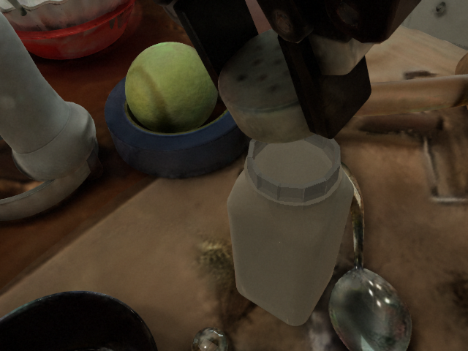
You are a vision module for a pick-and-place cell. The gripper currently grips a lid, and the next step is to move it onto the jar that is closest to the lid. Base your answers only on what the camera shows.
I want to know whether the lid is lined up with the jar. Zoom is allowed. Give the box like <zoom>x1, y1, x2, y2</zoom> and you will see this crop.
<zoom>220, 10, 450, 240</zoom>
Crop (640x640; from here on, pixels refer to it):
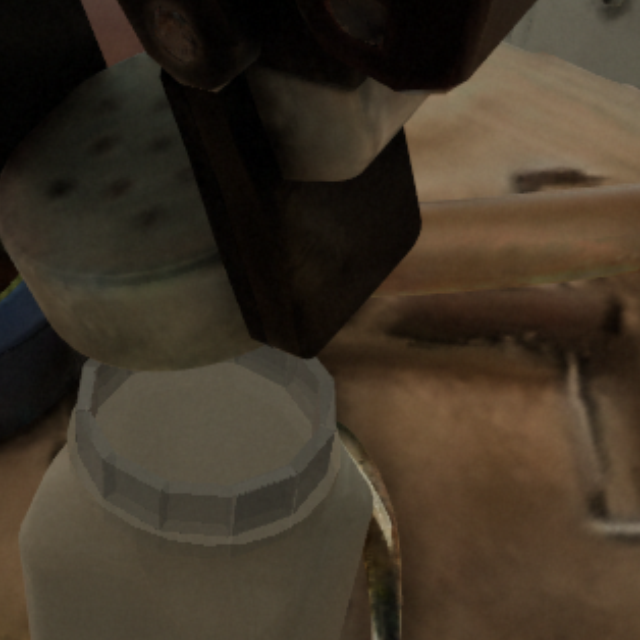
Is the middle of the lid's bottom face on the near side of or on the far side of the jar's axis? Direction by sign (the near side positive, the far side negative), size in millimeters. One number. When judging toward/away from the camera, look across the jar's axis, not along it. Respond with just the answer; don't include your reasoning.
-1
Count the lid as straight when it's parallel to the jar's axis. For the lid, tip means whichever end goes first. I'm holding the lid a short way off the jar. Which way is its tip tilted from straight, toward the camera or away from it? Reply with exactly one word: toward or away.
away
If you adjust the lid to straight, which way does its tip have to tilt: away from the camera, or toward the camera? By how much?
Toward the camera, 5.3 degrees
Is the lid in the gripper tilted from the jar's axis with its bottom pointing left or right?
Right
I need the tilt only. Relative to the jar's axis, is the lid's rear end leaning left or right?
Left
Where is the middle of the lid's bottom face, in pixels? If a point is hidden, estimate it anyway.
[199, 247]
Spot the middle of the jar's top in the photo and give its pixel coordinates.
[205, 395]
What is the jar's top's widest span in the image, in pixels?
260 px
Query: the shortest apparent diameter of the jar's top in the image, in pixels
185 px
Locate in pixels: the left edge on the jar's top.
[76, 388]
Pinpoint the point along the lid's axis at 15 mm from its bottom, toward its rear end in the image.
[160, 154]
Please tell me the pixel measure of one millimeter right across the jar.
7.5
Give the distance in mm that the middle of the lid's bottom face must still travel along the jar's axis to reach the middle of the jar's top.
25 mm
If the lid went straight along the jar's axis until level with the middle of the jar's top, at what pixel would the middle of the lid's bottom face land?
[191, 388]
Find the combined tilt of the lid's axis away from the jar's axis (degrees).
19.9 degrees
